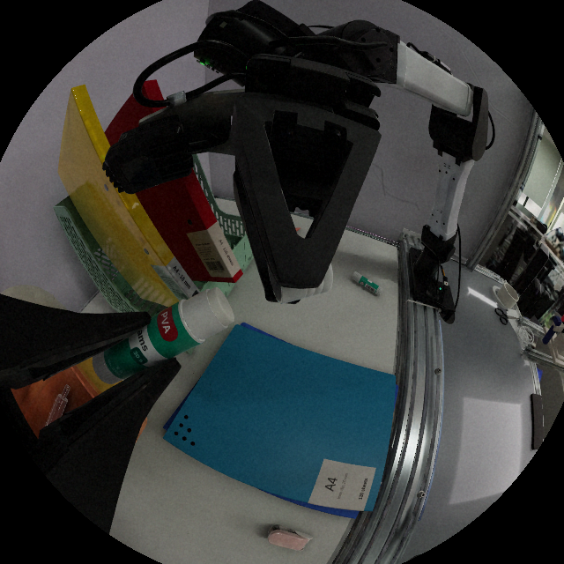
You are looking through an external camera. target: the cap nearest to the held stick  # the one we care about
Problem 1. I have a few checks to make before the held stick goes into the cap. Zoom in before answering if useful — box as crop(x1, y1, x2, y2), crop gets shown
crop(110, 160, 350, 400)
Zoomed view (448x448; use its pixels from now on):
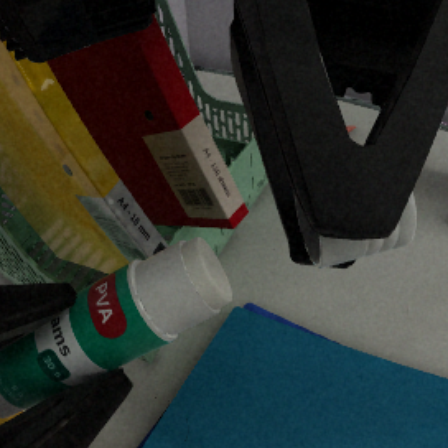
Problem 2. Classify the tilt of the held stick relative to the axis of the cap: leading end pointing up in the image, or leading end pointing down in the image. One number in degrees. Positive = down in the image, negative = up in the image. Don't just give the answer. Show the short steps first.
Leading end at (216, 268)
50 mm back along its center line: (48, 355)
If it were straight, that would be at (16, 314)
The difference has a component of 49.9 px down in the image
At about 4.23 px/mm, that's 49.9 / 4.23 = 11.8 mm
Its back end leans asin(11.8 / 50) = 14° that way, so its leading end points up in the image
Answer: -14
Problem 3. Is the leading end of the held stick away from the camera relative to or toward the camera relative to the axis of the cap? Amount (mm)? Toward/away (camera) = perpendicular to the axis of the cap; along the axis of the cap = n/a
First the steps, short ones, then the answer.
Leading end at (216, 268), cap at (306, 221)
Gap along the axis ≈ 20.1 mm
Pushed straight in, it lands at (307, 246)
Its miss has a component of 5.3 px away from the camera
Scale that way ≈ 0.89 px/mm
Offset = 5.3 / 0.89 = 6.0 mm
Answer: away, 6.0 mm
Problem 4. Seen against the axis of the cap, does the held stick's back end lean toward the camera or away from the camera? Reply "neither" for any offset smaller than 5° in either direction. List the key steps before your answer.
If it were straight, the held stick would be seen about 93° from end-on
It's seen about 101° from end-on
Its back end leans 101 - 93 = 8° away from the camera, so its leading end points toward the camera
Answer: away
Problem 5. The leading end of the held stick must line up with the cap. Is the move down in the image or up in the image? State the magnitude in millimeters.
up, 5.0 mm
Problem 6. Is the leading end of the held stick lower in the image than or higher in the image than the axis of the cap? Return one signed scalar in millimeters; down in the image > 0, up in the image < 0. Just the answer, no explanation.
5.0
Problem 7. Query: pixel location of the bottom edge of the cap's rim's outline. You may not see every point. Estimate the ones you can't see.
(317, 264)
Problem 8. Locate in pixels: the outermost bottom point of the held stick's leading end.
(233, 301)
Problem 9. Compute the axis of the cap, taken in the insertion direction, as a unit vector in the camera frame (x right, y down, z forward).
[0.95, -0.22, 0.22]
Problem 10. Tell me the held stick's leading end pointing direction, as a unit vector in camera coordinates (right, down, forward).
[0.89, -0.45, 0.09]
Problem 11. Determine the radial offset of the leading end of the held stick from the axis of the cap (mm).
7.8 mm
